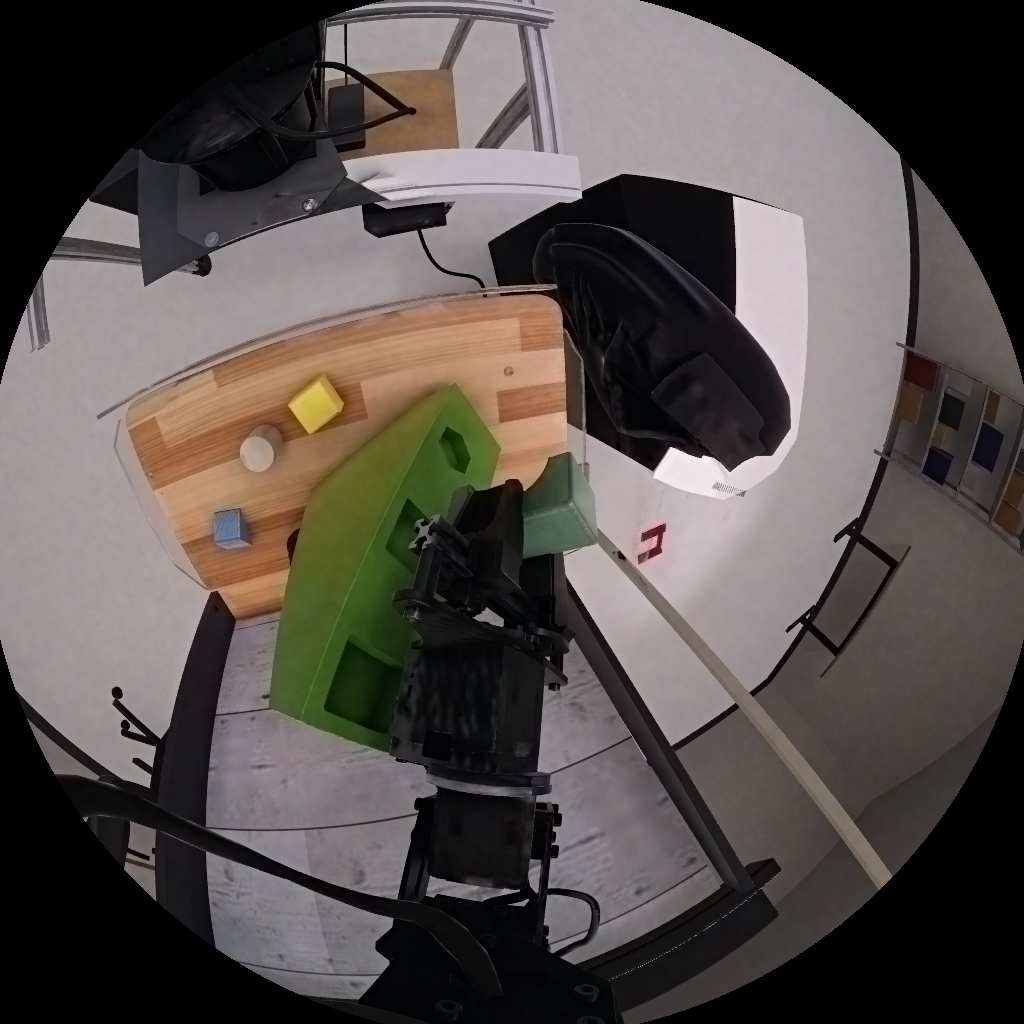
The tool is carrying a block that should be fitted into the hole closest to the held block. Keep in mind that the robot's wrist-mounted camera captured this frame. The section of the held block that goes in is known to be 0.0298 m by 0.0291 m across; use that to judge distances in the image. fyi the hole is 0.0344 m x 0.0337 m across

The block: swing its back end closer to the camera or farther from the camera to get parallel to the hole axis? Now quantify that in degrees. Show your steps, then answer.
Leading end at [463, 530]
50 mm back along its center line: [559, 503]
If it were straight, that would be at [559, 504]
The difference has a component of 0.5 px farther from the camera
At about 0.76 px/mm, that's 0.5 / 0.76 = 0.7 mm
Its back end leans asin(0.7 / 50) = 1° that way, so its leading end points closer to the camera
=> closer, 1 deg

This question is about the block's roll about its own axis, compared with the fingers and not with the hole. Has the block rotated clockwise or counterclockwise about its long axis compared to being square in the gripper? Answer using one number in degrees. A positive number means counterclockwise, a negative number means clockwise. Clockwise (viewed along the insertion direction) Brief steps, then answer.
Across its leading end, its midline runs from [458, 555] to [468, 507]
Square in the fingers, that would run from [458, 555] to [468, 507]
So it's rolled about 0°
=> 0

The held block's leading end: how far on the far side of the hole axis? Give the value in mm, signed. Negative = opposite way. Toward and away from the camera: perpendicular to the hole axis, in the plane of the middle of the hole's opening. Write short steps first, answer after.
Leading end at [463, 530], hole at [418, 542]
Gap along the axis ≈ 26.2 mm
Pushed straight in, it lands at [424, 540]
Its miss has a component of 6.2 px farther from the camera
Scale that way ≈ 1.27 px/mm
Offset = 6.2 / 1.27 = 4.9 mm
=> +4.9

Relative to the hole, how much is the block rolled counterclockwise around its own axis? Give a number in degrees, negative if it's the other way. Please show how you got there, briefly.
Across its leading end, its midline runs from [458, 555] to [468, 507]
Matched to the hole, that would run from [457, 553] to [470, 508]
So it's rolled about 5° counterclockwise
=> +5
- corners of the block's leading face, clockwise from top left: [451, 489], [484, 523], [476, 570], [438, 538]
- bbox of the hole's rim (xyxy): [384, 497, 446, 588]
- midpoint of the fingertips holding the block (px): [520, 512]
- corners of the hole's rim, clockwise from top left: [407, 497], [446, 537], [429, 588], [384, 548]
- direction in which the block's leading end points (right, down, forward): [-0.87, 0.25, 0.43]
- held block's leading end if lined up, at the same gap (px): [458, 531]
